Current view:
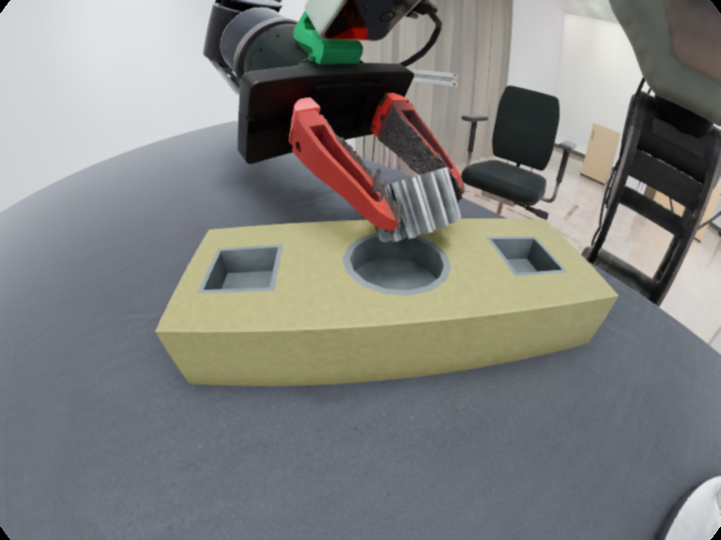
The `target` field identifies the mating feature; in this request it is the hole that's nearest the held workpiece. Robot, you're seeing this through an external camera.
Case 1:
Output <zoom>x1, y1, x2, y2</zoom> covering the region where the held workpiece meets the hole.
<zoom>310, 140, 540, 370</zoom>
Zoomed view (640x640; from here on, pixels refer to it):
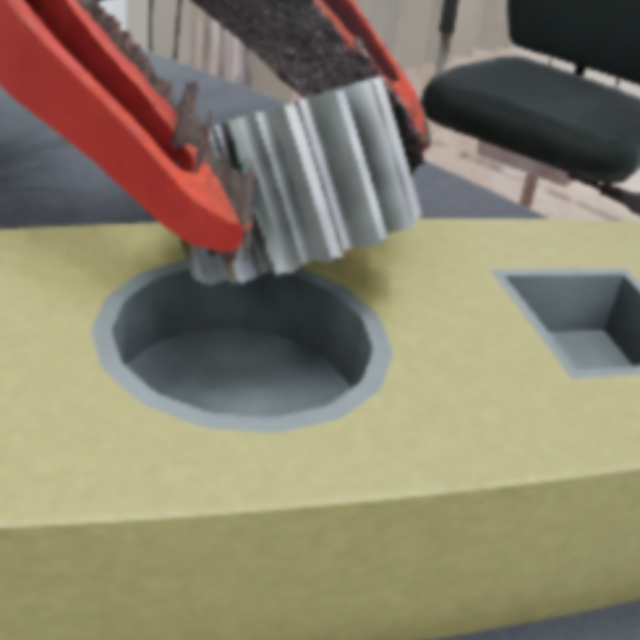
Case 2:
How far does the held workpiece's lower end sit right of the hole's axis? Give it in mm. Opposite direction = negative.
9.4
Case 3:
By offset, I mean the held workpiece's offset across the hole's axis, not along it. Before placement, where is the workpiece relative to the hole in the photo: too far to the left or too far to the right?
It's too far to the right.
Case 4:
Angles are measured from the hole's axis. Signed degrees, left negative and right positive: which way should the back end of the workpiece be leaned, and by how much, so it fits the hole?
+23°
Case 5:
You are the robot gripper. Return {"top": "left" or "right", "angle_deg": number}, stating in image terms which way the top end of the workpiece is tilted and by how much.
{"top": "left", "angle_deg": 23}
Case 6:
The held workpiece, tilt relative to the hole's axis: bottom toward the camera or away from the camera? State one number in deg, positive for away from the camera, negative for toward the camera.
-19
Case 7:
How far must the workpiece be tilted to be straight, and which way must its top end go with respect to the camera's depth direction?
19 degrees, top end toward the camera
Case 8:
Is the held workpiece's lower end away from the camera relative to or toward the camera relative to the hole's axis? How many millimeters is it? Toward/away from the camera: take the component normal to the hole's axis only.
away, 13.2 mm
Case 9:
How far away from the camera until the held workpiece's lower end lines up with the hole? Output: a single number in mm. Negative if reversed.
-13.2
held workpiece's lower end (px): (307, 245)
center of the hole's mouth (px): (243, 331)
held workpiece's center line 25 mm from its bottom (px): (265, 111)
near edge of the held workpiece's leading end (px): (291, 273)
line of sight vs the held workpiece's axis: 80°
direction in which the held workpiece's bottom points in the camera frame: [0.32, 0.92, 0.24]
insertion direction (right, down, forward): [-0.01, 0.80, 0.61]
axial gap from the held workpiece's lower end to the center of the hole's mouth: 11.2 mm
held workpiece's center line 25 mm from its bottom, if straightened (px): (323, 114)
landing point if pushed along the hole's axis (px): (300, 298)
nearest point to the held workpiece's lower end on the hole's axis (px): (248, 276)
